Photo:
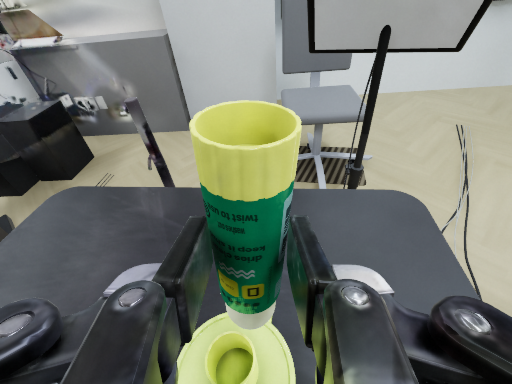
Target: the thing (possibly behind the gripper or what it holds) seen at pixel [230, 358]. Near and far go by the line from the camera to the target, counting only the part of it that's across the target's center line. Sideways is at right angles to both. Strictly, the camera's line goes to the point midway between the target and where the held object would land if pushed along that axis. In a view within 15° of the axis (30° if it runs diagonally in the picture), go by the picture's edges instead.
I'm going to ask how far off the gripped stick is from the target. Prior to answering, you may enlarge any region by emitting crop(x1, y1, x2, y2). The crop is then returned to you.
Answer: crop(140, 114, 410, 384)
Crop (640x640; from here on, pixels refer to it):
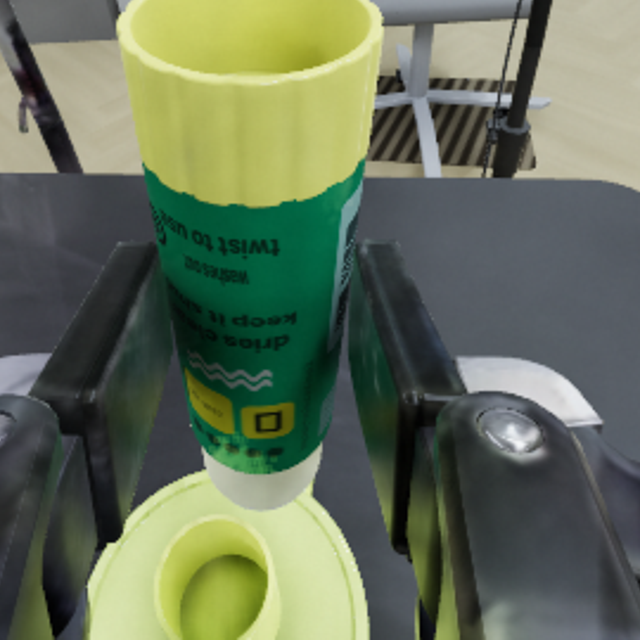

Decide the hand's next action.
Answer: Swing the gripped stick's upper end 4° left, pivoting on its bottom. Move the gripped stick 20 mm left and 10 mm to the near side. Then slide it straight in.
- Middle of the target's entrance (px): [213, 579]
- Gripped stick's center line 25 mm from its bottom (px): [261, 401]
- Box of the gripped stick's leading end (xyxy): [209, 406, 314, 512]
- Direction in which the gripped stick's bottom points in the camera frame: [0.00, 0.76, 0.65]
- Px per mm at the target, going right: 4.2
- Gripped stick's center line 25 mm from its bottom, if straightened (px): [251, 402]
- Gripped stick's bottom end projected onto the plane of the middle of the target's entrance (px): [273, 508]
